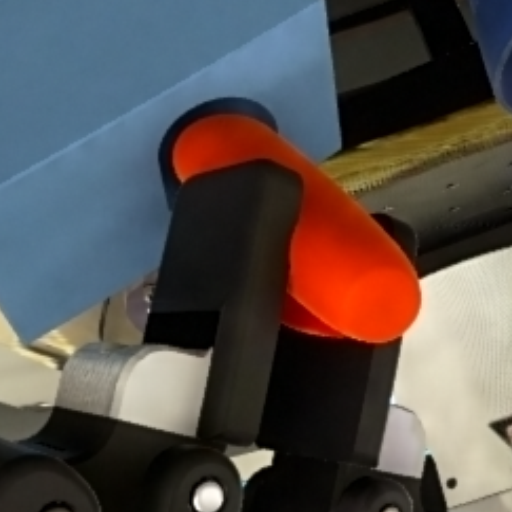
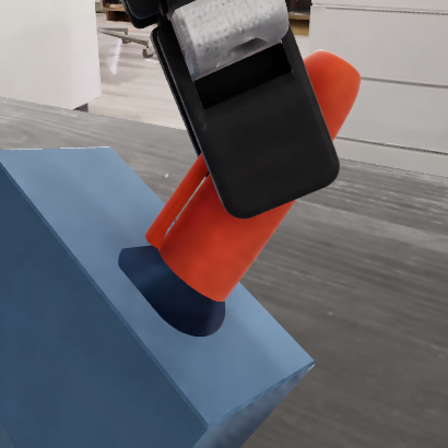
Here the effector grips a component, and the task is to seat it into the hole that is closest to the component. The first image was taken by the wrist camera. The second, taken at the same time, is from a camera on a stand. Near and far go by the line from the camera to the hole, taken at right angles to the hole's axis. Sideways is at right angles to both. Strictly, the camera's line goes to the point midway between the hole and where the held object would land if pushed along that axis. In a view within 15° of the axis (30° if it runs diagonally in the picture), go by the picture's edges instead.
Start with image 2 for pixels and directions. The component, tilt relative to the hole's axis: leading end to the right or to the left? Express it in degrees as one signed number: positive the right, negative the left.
-1

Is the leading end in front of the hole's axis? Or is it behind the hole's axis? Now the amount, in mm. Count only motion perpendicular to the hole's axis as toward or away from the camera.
0.3 mm behind

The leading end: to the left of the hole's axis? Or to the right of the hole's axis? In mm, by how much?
0.2 mm left

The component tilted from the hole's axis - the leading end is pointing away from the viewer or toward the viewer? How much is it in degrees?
19° toward

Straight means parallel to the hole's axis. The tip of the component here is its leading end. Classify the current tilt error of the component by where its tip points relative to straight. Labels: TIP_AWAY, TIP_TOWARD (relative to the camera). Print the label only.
TIP_TOWARD

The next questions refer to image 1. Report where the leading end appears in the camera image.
(228, 163)

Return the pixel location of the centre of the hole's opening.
(218, 151)

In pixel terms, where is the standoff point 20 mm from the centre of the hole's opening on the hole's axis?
(285, 217)

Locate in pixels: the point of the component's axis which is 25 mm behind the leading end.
(292, 225)

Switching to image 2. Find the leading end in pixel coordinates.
(187, 270)

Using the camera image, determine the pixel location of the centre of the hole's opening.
(178, 284)

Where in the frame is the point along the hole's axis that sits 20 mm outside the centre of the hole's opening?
(227, 213)

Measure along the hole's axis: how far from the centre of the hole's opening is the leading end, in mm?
3.9 mm

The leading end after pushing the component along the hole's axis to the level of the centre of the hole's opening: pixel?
(178, 283)

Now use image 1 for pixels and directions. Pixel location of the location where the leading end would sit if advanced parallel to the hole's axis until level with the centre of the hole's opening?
(216, 151)
